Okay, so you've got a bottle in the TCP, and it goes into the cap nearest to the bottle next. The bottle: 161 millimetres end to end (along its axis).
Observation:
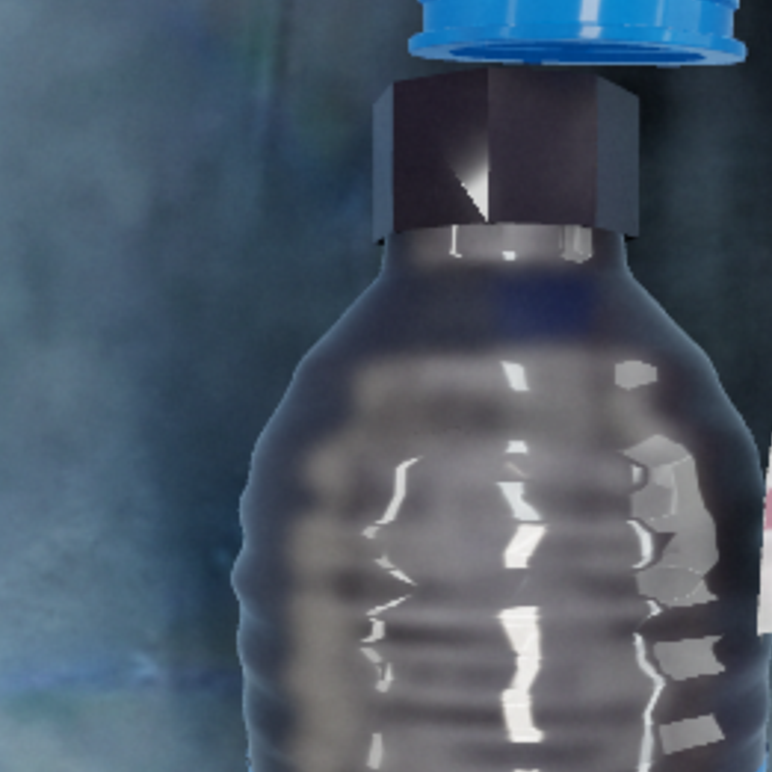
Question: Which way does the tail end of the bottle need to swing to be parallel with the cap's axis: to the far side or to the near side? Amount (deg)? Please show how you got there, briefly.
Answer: If it were straight, the bottle would be seen about 88° from end-on
It's seen about 77° from end-on
Its tail end leans 88 - 77 = 11° to the near side, so its leading end points to the far side
Answer: 11° to the far side
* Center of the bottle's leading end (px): (504, 98)
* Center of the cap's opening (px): (577, 53)
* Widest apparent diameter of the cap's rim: 257 px
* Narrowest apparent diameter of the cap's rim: 20 px
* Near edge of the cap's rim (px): (581, 42)
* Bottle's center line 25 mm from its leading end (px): (504, 337)
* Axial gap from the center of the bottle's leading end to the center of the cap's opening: 4.7 mm
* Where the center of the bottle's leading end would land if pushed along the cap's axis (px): (505, 53)
